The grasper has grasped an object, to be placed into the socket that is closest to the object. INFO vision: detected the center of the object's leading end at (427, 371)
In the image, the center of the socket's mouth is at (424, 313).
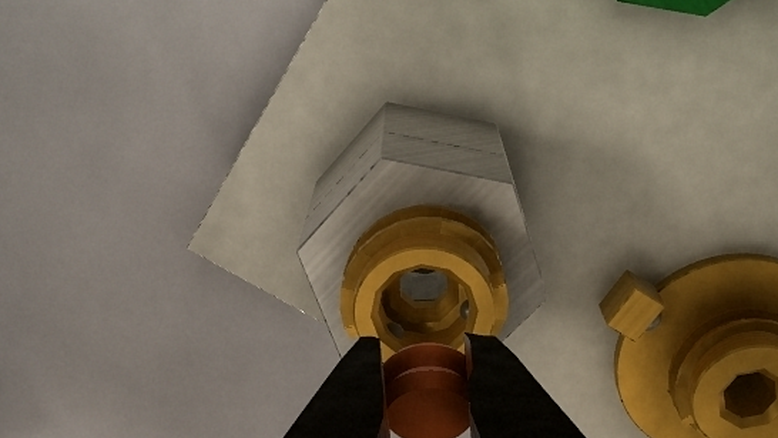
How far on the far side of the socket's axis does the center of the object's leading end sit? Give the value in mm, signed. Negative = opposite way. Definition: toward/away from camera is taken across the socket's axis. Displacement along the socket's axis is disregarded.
-2.0
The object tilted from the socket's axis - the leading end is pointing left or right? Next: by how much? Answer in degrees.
1 degree left
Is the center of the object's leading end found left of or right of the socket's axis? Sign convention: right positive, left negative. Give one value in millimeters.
0.2
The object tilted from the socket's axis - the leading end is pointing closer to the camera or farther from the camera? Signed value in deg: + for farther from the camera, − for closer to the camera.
-18
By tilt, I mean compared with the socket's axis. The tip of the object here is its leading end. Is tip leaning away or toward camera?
toward
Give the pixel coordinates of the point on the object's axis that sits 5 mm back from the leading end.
(429, 403)
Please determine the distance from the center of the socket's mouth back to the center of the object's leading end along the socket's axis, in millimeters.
19.5
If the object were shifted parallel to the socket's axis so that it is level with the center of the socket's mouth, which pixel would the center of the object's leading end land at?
(425, 301)
